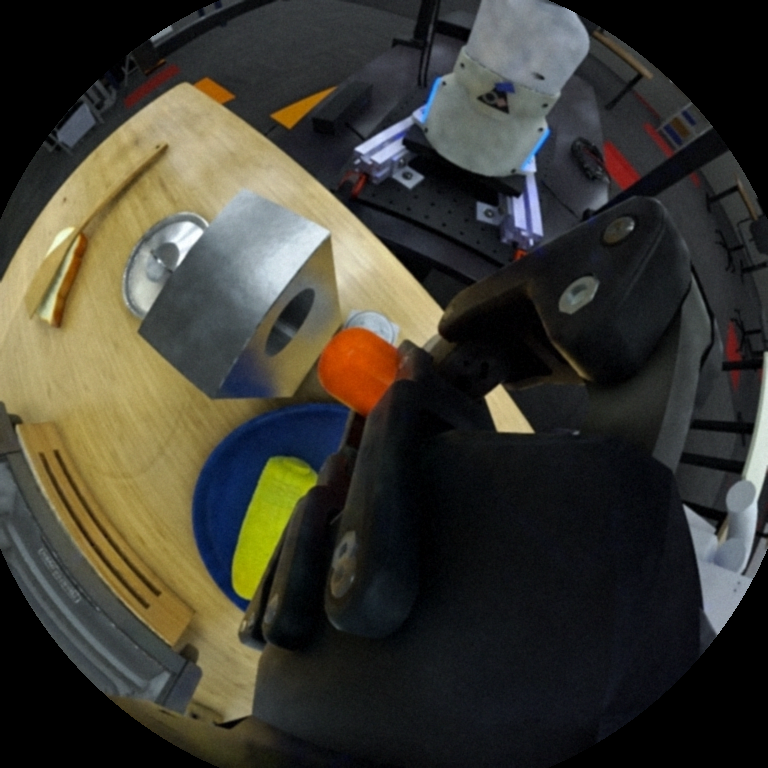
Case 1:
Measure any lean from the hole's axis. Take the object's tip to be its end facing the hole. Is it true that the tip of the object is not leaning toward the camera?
No
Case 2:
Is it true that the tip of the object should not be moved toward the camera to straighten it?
Yes
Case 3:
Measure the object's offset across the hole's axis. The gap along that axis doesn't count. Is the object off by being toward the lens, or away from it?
Toward the lens, 2.2 mm.
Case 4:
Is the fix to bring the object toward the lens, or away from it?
Away from the lens, 2.2 mm.
